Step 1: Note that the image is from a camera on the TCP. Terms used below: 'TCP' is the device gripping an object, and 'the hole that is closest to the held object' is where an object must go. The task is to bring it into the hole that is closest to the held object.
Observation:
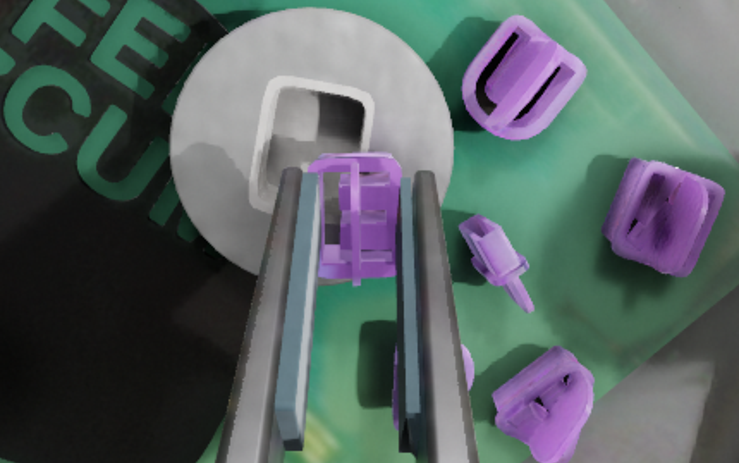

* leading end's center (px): (357, 201)
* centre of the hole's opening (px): (312, 151)
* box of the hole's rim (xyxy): [253, 82, 371, 217]
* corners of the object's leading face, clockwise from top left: (317, 153), (395, 152), (396, 248), (320, 250)
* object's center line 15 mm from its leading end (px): (356, 224)
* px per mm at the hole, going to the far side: 4.1
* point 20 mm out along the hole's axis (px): (304, 173)
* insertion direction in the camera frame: [-0.02, -0.11, 0.99]
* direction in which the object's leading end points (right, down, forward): [-0.01, -0.13, 0.99]

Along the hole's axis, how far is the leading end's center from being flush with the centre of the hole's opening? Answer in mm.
Can't tell exactly from nearly end-on: probably 0 to 11 mm. A side view would help.
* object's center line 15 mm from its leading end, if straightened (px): (357, 223)
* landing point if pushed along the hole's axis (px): (357, 196)

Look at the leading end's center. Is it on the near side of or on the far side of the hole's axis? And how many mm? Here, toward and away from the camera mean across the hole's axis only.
far side, 10 mm

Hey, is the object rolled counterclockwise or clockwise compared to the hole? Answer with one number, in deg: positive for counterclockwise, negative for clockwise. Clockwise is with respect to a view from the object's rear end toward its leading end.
11

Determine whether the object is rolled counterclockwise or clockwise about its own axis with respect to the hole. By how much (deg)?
counterclockwise, 11 deg

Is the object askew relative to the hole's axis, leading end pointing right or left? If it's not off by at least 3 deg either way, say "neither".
neither

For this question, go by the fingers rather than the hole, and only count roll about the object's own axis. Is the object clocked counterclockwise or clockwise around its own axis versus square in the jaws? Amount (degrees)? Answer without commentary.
counterclockwise, 3 deg
